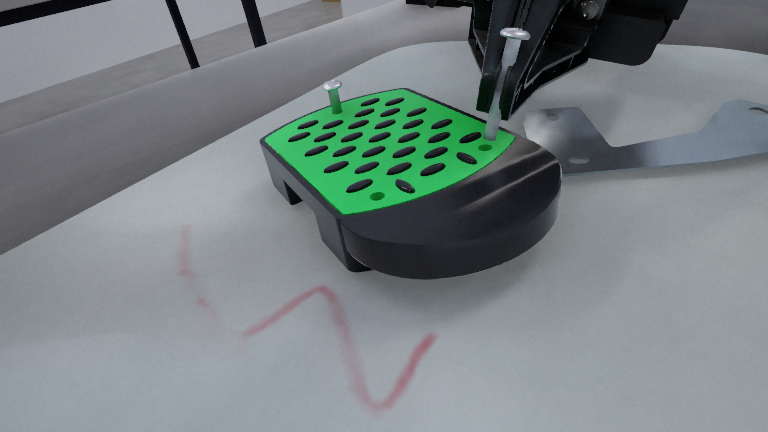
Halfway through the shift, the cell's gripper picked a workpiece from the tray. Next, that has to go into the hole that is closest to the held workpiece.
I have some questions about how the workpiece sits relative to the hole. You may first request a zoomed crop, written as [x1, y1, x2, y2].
[390, 20, 560, 190]
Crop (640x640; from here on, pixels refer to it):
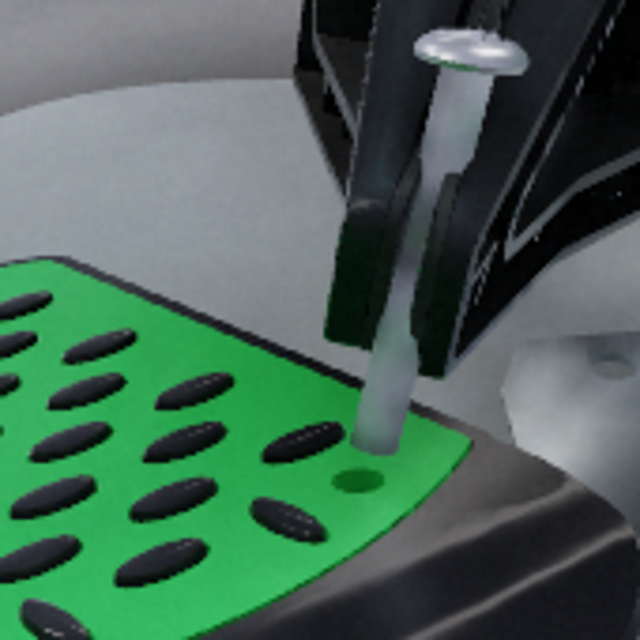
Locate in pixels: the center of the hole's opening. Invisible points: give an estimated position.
(358, 480)
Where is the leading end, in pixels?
(373, 446)
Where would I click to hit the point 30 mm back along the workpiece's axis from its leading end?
(473, 47)
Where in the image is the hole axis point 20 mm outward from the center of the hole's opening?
(354, 240)
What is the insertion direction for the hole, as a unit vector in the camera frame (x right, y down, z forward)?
[0.14, 0.81, 0.57]
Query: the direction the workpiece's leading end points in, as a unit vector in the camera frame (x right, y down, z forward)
[-0.11, 0.84, 0.53]
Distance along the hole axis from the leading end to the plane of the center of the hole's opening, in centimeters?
0.4 cm
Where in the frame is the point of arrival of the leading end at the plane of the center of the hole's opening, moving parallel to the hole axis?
(374, 486)
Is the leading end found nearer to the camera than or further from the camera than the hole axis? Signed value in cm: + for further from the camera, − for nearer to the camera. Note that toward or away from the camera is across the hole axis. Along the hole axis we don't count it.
-0.1
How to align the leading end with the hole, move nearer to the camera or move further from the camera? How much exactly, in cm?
Further, 0.1 cm
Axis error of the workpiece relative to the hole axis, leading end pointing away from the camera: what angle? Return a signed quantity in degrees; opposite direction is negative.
-5.5
